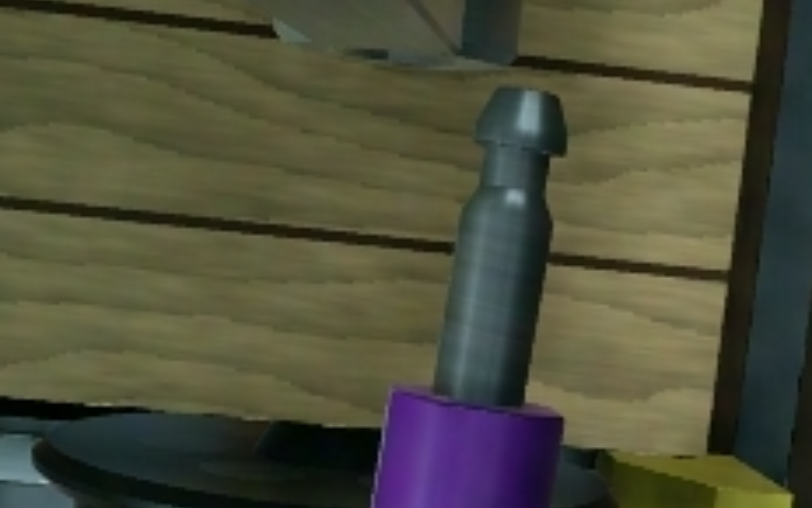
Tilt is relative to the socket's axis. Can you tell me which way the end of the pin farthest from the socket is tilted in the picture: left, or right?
Left
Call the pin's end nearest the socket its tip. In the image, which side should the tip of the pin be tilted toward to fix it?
Left
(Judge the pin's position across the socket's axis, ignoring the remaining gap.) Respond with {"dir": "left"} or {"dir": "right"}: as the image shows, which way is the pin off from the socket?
{"dir": "right"}
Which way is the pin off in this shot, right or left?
It's off to the right.
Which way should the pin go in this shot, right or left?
It should go left.
